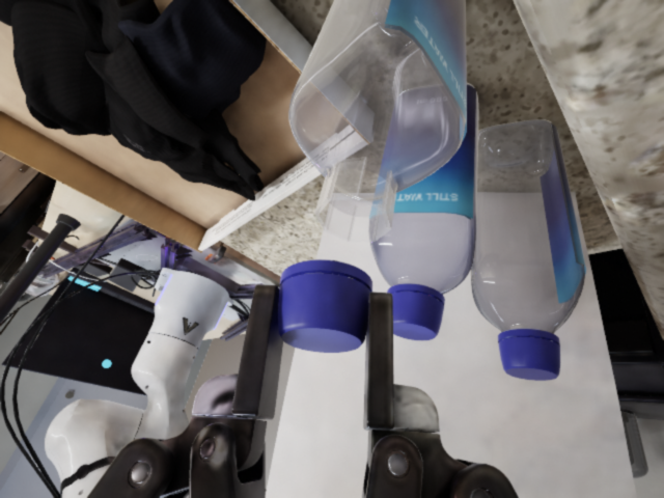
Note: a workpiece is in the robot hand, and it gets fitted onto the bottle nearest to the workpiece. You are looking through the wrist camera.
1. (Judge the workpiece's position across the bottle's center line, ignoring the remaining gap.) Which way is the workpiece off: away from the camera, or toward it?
away
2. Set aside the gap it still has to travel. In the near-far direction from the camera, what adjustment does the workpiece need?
Move it nearer the camera.
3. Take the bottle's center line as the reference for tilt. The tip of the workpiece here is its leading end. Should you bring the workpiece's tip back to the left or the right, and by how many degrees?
The right, 8°
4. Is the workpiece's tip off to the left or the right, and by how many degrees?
The left, 8°
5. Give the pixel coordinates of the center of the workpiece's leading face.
(326, 280)
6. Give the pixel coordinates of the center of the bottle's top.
(352, 221)
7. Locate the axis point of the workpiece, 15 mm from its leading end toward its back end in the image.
(323, 321)
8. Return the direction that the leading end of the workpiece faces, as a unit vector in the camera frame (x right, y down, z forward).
[0.07, -0.84, 0.53]
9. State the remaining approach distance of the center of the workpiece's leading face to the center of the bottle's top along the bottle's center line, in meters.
0.0167 m
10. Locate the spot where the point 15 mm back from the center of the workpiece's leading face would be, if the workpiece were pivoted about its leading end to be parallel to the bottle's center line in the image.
(317, 321)
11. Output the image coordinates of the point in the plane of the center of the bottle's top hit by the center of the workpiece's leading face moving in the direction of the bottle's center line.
(336, 241)
